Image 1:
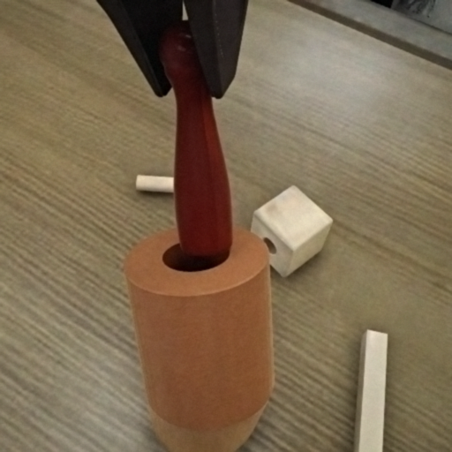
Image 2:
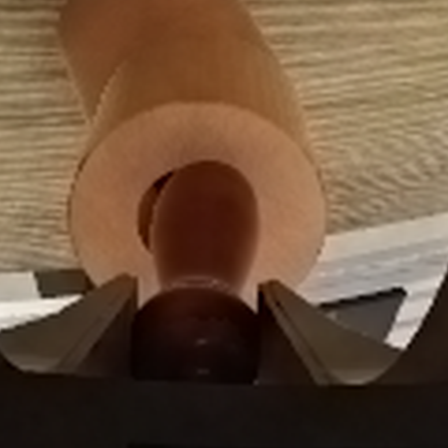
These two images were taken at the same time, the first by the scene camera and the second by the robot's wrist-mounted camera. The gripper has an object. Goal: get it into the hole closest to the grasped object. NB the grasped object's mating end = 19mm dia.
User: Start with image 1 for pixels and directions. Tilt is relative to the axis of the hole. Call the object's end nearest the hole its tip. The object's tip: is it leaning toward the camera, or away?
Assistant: toward
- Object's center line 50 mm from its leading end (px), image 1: [193, 96]
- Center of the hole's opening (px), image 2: [197, 221]

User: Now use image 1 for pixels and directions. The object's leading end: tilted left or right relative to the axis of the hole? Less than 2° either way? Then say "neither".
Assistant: neither
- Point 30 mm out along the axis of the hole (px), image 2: [195, 290]
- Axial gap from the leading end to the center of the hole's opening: 1 mm
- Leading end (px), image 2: [208, 203]
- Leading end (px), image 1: [206, 245]
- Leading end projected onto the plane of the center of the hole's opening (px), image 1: [207, 249]

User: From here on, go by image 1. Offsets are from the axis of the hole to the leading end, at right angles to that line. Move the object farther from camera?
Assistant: No

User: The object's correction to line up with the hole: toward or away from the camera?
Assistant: Toward
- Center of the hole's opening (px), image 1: [196, 254]
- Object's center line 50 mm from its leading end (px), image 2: [201, 311]
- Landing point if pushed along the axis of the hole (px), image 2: [208, 200]
